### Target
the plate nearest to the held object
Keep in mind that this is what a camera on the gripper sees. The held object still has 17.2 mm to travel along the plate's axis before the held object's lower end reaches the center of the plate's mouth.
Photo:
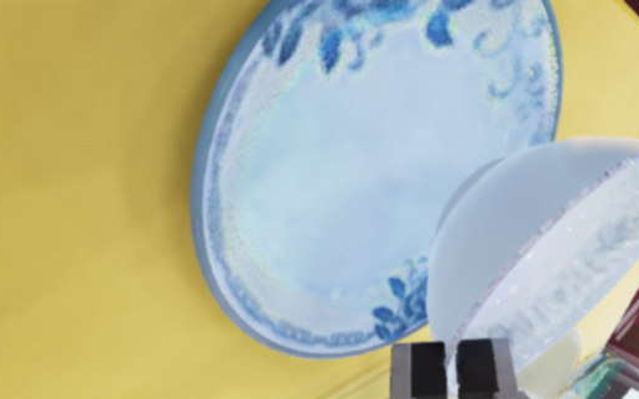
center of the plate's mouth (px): (430, 201)
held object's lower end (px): (484, 212)
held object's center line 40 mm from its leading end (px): (554, 278)
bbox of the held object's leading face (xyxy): [434, 156, 530, 259]
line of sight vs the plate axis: 52°
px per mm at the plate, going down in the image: 2.5
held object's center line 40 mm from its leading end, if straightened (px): (563, 267)

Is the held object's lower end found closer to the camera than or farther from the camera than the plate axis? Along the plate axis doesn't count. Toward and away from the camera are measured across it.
farther

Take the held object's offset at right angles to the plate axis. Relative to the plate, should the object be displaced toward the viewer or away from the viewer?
Toward the viewer

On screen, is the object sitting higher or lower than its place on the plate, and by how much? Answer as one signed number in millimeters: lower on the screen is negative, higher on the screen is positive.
+9.0 mm

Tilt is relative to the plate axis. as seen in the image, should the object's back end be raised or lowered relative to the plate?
it should be raised.
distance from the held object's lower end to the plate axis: 13.8 mm
